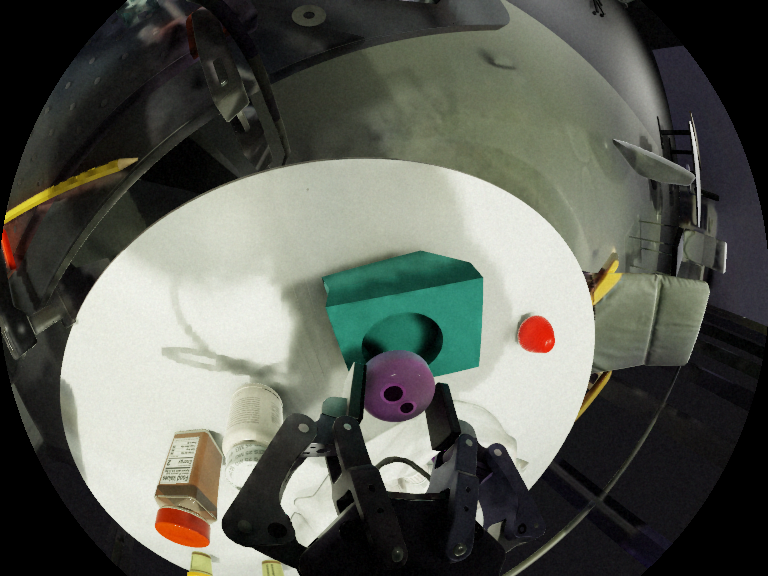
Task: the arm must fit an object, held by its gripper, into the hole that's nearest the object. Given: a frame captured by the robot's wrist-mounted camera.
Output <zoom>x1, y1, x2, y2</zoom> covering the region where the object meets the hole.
<zoom>300, 280, 460, 440</zoom>
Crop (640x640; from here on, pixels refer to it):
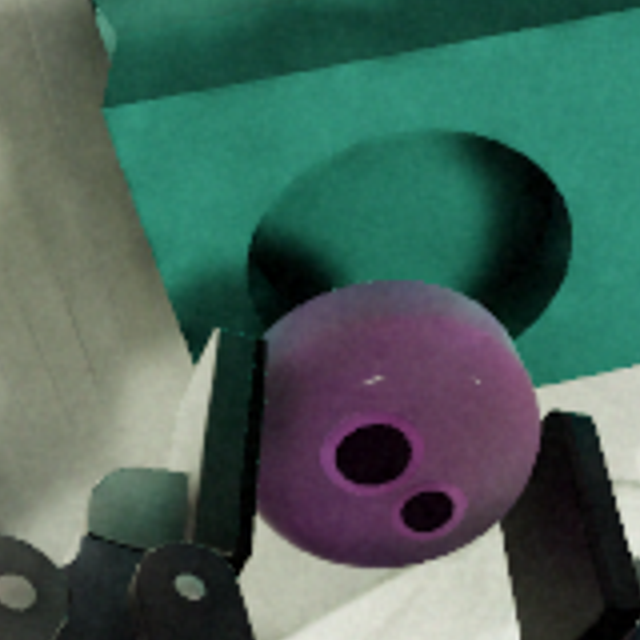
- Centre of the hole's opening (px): (410, 266)
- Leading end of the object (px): (377, 404)
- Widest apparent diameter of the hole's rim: 329 px
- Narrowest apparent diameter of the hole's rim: 244 px
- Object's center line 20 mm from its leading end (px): (397, 484)
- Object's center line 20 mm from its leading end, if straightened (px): (391, 508)
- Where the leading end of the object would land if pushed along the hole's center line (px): (368, 342)
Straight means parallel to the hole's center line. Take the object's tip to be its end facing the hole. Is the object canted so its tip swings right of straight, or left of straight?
Left
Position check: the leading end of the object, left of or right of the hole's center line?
Left
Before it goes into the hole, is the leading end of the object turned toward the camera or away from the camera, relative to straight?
away
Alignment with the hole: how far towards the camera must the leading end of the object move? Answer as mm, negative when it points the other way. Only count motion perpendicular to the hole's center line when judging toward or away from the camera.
15
